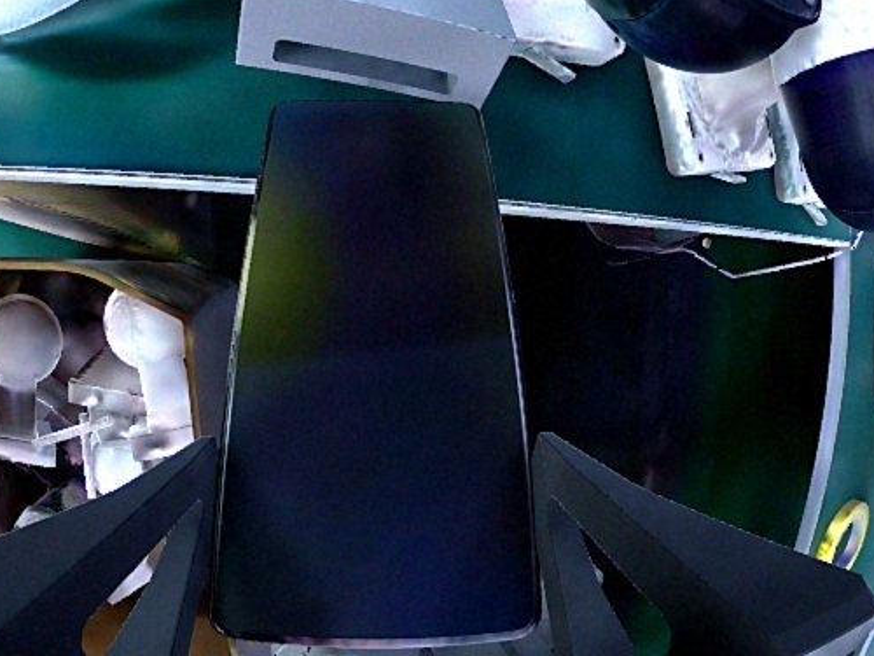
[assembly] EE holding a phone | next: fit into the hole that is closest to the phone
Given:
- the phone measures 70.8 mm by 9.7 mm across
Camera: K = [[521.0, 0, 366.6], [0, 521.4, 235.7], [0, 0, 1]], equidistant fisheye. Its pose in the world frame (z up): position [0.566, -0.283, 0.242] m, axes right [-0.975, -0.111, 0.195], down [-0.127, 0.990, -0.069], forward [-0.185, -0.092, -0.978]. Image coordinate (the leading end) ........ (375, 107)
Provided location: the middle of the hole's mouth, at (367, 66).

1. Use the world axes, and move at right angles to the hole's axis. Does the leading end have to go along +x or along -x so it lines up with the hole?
+x

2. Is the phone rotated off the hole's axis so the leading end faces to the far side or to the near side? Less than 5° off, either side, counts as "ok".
ok

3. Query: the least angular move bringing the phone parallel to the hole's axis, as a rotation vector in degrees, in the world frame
[0, 0, 0]

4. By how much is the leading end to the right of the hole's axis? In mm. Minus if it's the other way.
2.9

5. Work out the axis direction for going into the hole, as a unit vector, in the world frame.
[0.00, -0.87, -0.49]

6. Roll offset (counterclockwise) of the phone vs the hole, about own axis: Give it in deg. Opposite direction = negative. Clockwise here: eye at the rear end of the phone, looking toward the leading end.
14

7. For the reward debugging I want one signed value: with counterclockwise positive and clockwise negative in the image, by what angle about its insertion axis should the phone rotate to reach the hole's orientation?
-14°

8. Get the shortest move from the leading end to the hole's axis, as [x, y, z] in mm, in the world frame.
[2.3, 1.6, -2.8]
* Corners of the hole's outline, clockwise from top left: (275, 38), (460, 75), (450, 95), (272, 61)
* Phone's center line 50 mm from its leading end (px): (376, 227)
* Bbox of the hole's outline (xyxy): [272, 38, 460, 95]
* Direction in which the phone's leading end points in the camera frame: [0.01, -0.83, 0.56]
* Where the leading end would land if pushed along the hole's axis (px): (375, 61)
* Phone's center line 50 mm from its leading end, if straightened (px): (377, 227)
